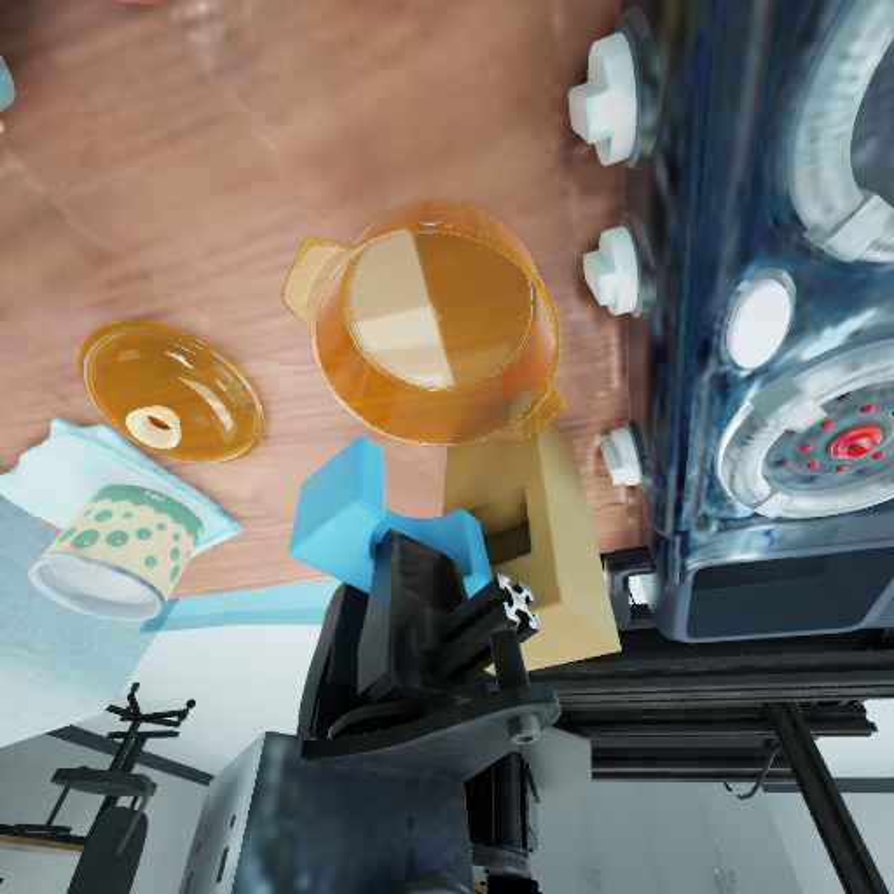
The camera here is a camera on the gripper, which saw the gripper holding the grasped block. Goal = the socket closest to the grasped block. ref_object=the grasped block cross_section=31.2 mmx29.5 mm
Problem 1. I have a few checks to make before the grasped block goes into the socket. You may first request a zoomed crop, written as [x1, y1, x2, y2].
[280, 330, 610, 660]
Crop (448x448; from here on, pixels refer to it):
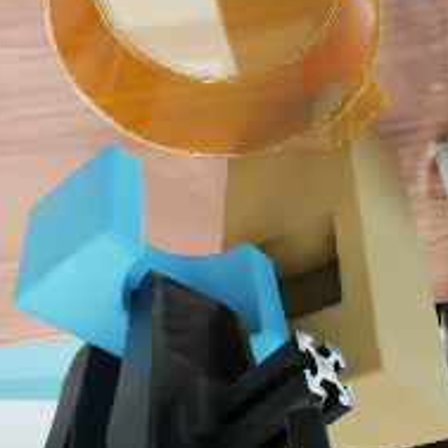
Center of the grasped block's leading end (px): (241, 327)
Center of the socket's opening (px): (288, 273)
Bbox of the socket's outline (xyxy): [241, 210, 342, 339]
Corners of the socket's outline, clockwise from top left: (245, 250), (333, 210), (342, 302), (241, 339)
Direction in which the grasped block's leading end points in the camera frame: [0.64, 0.54, 0.55]
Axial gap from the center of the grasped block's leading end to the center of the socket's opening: 2 mm
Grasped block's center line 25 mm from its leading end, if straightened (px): (181, 286)
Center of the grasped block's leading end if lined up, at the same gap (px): (284, 269)
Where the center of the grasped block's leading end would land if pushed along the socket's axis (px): (246, 331)

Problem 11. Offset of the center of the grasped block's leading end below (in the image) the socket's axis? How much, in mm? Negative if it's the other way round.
20

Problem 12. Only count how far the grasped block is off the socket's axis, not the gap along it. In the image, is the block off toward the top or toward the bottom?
Bottom

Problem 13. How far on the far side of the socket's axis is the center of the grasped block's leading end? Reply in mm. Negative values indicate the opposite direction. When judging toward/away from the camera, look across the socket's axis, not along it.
0

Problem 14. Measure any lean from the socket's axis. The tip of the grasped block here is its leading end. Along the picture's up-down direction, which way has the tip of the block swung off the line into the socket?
Upward

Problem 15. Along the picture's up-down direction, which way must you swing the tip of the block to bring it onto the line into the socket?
Downward

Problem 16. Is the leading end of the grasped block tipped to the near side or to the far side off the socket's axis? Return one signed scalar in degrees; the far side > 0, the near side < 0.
3

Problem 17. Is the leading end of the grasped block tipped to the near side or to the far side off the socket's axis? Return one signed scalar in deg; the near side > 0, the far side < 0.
-3

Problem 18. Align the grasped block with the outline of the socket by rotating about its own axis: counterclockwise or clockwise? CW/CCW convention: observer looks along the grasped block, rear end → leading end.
Clockwise

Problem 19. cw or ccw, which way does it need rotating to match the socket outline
cw
